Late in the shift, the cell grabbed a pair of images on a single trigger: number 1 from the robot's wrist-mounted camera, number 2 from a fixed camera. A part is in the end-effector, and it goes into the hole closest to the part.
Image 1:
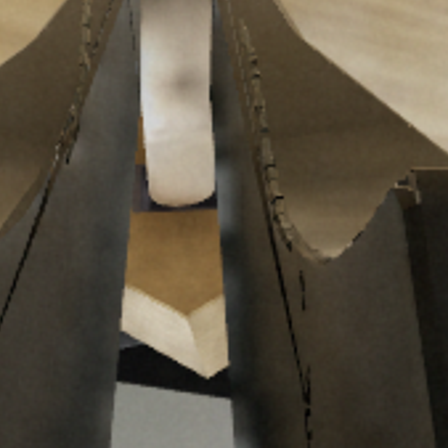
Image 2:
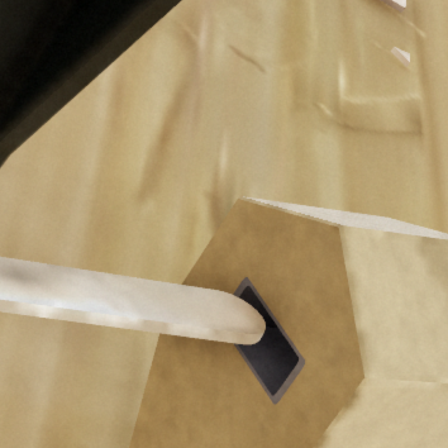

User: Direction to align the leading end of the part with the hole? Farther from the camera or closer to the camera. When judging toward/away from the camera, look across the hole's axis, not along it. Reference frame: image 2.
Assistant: farther
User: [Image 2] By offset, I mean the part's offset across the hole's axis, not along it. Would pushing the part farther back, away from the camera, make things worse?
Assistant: No
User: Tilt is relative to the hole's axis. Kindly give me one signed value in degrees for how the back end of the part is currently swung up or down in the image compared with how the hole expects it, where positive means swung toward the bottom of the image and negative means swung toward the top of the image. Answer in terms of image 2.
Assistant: -3°
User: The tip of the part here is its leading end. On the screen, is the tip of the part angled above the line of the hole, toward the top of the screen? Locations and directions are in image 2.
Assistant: No
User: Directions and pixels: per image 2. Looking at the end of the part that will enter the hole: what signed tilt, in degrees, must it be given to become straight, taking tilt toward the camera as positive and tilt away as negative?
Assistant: -5°
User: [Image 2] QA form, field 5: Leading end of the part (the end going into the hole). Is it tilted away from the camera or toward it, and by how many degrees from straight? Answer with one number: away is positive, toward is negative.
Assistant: -5°
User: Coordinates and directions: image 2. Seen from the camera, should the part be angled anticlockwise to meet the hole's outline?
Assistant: No
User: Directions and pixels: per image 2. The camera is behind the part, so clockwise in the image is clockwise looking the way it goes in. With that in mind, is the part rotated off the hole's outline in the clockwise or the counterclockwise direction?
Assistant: It's rotated off in the counterclockwise direction.
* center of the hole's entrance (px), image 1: (186, 186)
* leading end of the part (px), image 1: (181, 200)
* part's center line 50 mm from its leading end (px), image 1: (175, 27)
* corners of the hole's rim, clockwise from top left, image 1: (140, 167), (234, 163), (235, 205), (139, 209)
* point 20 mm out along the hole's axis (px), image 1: (171, 129)
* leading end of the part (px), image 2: (259, 321)
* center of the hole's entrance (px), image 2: (260, 340)
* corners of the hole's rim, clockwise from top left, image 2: (248, 283), (300, 359), (273, 397), (222, 321)
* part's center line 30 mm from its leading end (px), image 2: (70, 293)
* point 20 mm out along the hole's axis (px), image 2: (147, 331)
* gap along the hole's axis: 3.0 mm
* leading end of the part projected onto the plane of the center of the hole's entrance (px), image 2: (275, 322)
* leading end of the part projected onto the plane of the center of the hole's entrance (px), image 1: (184, 208)
